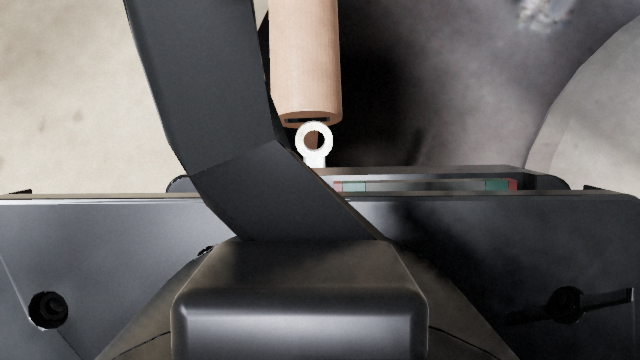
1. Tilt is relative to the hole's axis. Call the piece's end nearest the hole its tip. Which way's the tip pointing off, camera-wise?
Toward the camera.

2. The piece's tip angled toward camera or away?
toward

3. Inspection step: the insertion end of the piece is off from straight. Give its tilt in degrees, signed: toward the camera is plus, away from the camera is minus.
21°

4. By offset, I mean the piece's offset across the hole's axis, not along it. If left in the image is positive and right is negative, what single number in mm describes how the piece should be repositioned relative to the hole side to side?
+2.2 mm

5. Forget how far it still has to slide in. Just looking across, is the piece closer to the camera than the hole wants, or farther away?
closer
